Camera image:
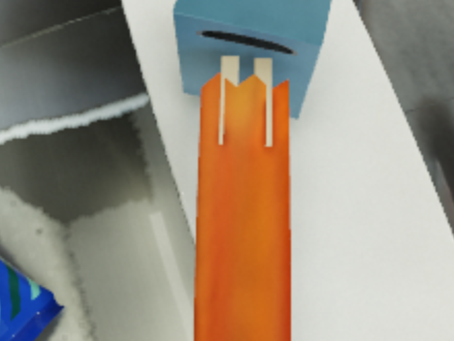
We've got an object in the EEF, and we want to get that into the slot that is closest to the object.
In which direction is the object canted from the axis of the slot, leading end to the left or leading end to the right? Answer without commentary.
Left
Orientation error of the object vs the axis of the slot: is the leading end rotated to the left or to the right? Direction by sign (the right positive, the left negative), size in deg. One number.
-12.4
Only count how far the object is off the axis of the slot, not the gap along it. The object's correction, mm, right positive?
-1.4 mm
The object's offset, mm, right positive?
1.4 mm
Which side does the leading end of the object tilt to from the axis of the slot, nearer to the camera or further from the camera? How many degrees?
Further, 1.8°
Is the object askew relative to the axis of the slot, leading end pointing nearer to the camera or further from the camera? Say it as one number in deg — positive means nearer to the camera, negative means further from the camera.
-1.8
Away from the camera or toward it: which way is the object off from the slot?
away
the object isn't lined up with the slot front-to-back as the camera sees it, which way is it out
back, away from the camera
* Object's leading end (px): [246, 59]
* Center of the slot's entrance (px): [246, 40]
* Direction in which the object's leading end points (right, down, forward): [0.02, -0.95, 0.30]
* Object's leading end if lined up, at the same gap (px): [245, 44]
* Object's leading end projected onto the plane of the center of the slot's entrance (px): [247, 54]
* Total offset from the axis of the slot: 8.7 mm
